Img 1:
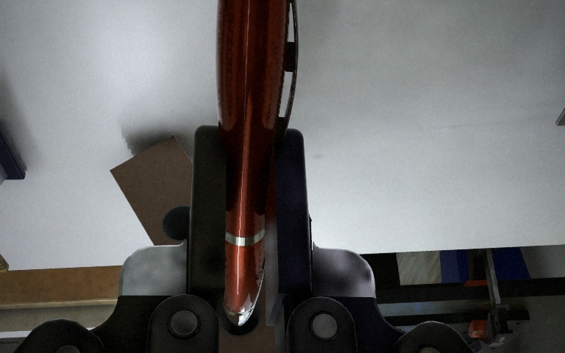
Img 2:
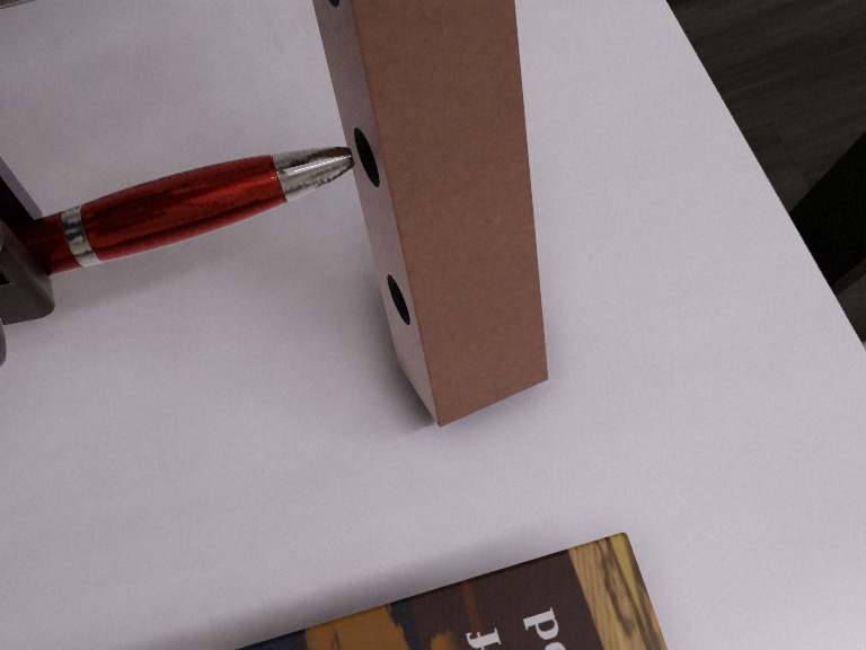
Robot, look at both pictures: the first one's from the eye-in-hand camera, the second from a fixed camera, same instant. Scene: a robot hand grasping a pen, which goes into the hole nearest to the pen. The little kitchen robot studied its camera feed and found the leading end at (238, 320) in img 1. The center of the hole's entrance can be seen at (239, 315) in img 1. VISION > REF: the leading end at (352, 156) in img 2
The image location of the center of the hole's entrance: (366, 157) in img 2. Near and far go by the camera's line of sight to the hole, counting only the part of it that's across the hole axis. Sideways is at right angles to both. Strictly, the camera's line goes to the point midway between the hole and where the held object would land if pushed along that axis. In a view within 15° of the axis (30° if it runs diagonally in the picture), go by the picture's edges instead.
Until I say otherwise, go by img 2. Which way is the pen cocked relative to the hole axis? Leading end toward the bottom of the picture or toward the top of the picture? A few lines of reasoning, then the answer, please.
Leading end at (352, 156)
50 mm back along its center line: (109, 230)
If it were straight, that would be at (107, 246)
The difference has a component of 15.2 px toward the top of the picture
At about 5.32 px/mm, that's 15.2 / 5.32 = 2.9 mm
Its back end leans asin(2.9 / 50) = 3° that way, so its leading end points toward the bottom of the picture
So: down
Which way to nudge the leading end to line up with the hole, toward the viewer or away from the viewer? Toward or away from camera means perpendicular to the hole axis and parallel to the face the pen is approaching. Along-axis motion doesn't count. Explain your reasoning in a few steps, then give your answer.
Img 2: leading end at (352, 156), hole at (366, 157)
Img 1: leading end at (238, 320), hole at (239, 315)
Let g be the gap along the axis, d the offset away from img 2's camera, and s the offset downward in img 2
s ≈ -1.2 mm
In img 2 it looks 2.5 mm out along the axis: 0.98 g + 0.22 d = 2.5
In img 1 it looks -0.9 mm across the axis (right is positive): 0.74 d - 0.67 s = -0.9
Solving: g = 3.1 mm, d = -2.3 mm
So: away
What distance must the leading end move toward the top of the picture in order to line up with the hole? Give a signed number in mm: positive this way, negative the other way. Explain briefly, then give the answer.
Leading end at (352, 156), hole at (366, 157)
Gap along the axis ≈ 3.1 mm
Pushed straight in, it lands at (367, 151)
Its miss has a component of 6.0 px toward the top of the picture
Scale that way ≈ 5.07 px/mm
Offset = 6.0 / 5.07 = 1.2 mm
So: -1.2
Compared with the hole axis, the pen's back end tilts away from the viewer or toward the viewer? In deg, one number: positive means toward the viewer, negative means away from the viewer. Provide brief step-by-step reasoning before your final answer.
If it were straight, the pen would be seen about 78° from end-on
It's seen about 89° from end-on
Its back end leans 89 - 78 = 11° away from the viewer, so its leading end points toward the viewer
So: -11
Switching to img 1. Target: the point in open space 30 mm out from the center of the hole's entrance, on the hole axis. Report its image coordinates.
(226, 281)
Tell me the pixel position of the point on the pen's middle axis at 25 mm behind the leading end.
(239, 281)
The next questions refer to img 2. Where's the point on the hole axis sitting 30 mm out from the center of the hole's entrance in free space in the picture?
(226, 209)
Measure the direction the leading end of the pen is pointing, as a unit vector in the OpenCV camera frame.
[0.95, -0.30, 0.04]
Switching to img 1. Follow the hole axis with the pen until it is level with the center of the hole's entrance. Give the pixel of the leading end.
(239, 323)
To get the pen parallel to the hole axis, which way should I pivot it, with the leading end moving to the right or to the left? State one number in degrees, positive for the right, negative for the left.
10
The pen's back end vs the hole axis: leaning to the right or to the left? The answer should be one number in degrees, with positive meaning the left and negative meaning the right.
-10
